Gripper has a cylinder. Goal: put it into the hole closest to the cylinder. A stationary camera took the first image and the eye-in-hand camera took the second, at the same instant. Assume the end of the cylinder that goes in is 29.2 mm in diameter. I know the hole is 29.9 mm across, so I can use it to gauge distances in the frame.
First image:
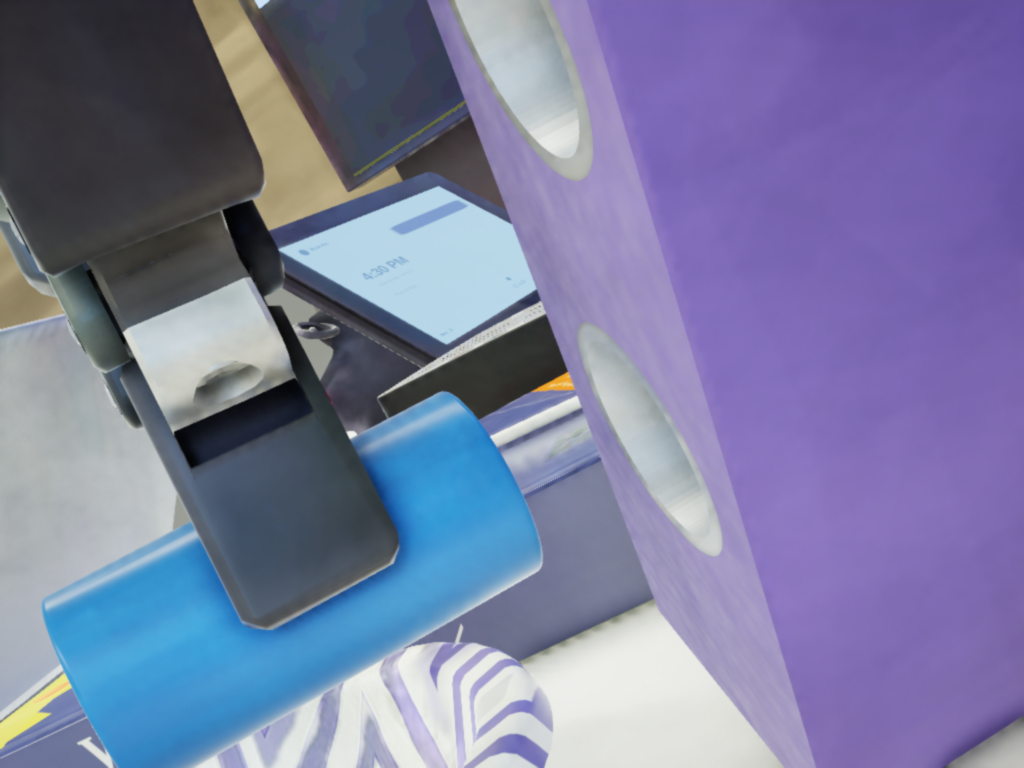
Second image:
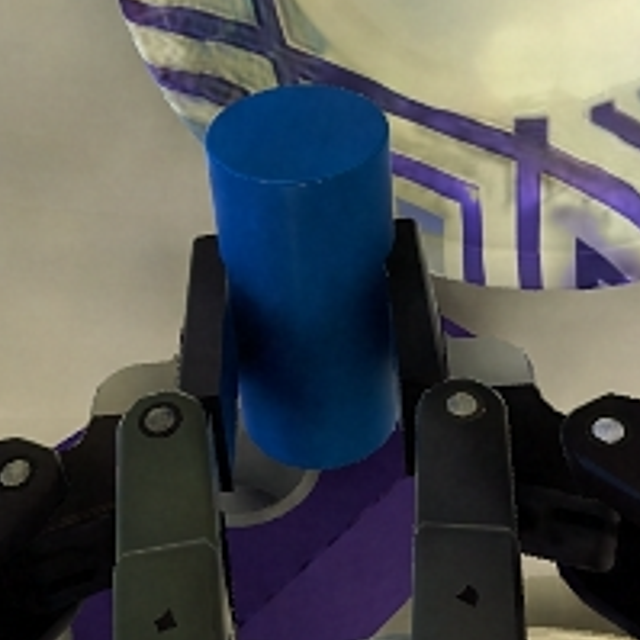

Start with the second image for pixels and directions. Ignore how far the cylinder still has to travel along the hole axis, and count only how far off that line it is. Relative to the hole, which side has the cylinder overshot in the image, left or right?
Right
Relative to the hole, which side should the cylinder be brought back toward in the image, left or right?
Left
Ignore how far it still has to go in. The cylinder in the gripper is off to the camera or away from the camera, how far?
To the camera, 6 mm.
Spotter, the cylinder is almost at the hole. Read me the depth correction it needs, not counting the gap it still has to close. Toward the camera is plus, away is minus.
-6 mm
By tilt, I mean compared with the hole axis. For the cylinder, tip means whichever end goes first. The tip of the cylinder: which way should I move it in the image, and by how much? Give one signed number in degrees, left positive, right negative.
7°
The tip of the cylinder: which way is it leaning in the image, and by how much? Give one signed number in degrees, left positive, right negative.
-7°
